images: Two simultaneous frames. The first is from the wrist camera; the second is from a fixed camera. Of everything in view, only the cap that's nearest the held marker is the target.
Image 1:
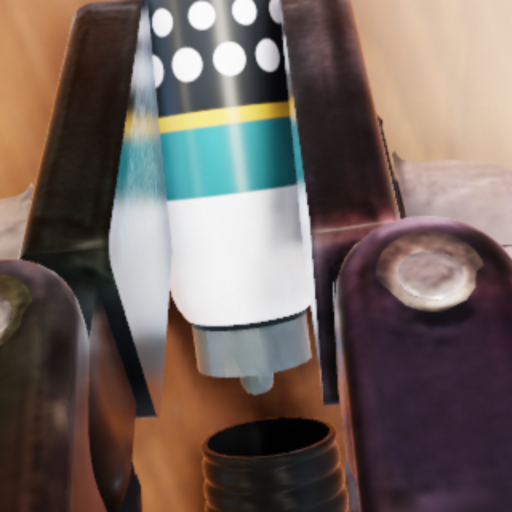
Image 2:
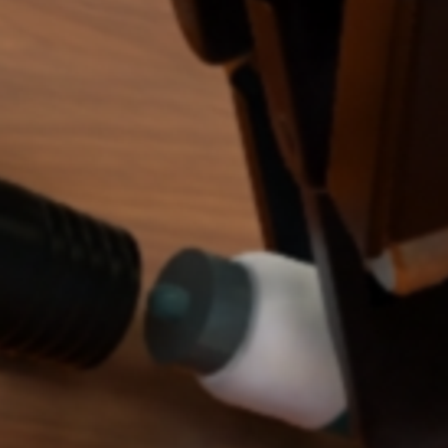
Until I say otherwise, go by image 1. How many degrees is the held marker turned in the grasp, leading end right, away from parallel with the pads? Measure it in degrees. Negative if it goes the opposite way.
2
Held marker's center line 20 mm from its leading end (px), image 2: (304, 345)
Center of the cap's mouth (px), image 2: (99, 299)
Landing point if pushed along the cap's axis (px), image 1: (265, 441)
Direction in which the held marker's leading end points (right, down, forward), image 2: [-0.84, -0.25, -0.48]
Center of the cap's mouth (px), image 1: (268, 436)
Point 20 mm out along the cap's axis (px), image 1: (246, 263)
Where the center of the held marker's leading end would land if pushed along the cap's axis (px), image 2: (106, 283)

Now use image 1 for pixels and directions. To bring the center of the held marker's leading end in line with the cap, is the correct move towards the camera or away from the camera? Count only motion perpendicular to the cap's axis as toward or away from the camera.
Away

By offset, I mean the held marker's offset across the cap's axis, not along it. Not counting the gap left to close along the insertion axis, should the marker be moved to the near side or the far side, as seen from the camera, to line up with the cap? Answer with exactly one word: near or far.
far
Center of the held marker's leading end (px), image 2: (149, 297)
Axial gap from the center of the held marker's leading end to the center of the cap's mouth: 5.4 mm
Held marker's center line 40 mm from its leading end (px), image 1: (211, 31)

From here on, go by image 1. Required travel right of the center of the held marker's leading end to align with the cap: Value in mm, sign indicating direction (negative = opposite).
0.4

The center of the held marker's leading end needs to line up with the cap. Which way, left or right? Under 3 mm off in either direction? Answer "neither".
neither
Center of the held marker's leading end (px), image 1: (259, 394)
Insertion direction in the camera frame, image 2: [-0.84, -0.26, -0.48]
